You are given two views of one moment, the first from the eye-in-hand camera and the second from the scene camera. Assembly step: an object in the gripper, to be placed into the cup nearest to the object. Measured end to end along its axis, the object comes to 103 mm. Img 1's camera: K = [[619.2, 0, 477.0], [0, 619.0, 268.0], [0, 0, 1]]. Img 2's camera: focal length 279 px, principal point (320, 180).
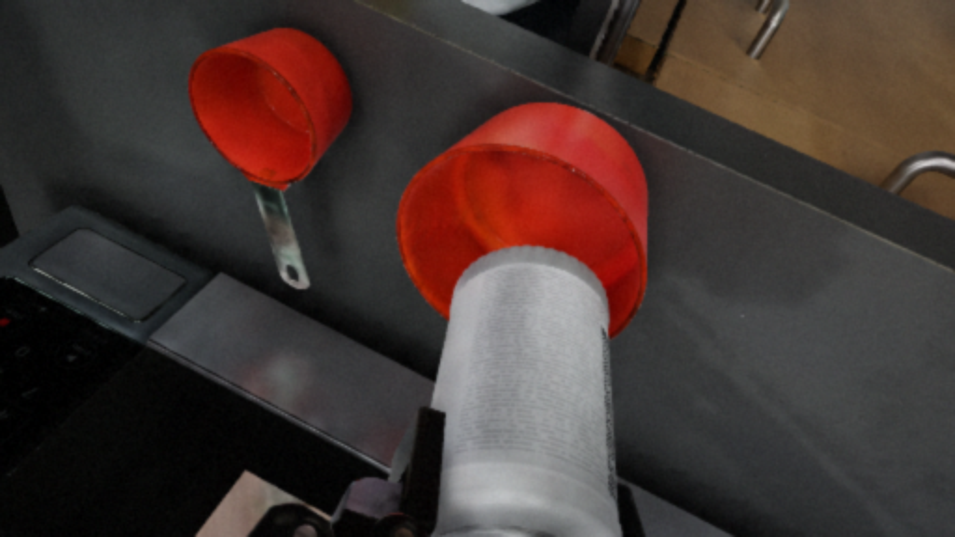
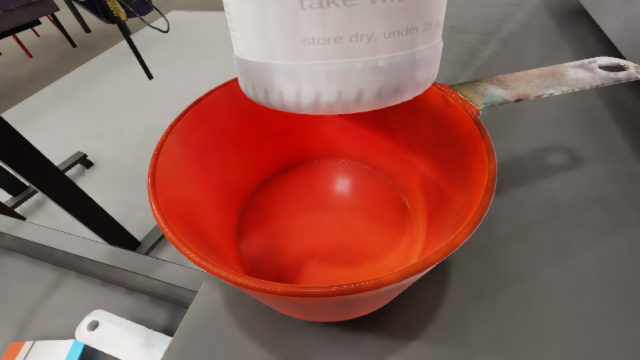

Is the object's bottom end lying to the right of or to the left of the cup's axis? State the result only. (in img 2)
right
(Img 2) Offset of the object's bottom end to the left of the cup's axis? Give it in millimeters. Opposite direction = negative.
-6
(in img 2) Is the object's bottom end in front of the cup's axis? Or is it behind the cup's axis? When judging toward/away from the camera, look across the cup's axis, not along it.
behind
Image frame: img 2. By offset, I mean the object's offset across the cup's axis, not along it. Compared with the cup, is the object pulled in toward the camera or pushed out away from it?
Pushed out
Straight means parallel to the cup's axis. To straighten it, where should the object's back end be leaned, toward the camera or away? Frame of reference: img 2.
It should be leaned toward the camera.
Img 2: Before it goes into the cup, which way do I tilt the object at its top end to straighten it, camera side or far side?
Camera side
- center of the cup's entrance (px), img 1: (513, 263)
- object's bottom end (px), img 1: (530, 300)
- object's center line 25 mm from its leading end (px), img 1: (525, 354)
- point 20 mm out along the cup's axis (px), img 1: (494, 299)
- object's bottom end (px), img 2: (336, 83)
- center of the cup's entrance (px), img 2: (317, 133)
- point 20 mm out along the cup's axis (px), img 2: (310, 66)
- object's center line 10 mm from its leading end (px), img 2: (334, 45)
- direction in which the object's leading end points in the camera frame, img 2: [0.07, 0.82, 0.57]
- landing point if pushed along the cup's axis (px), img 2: (337, 112)
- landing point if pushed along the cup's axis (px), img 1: (538, 282)
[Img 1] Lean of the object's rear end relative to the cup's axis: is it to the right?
yes
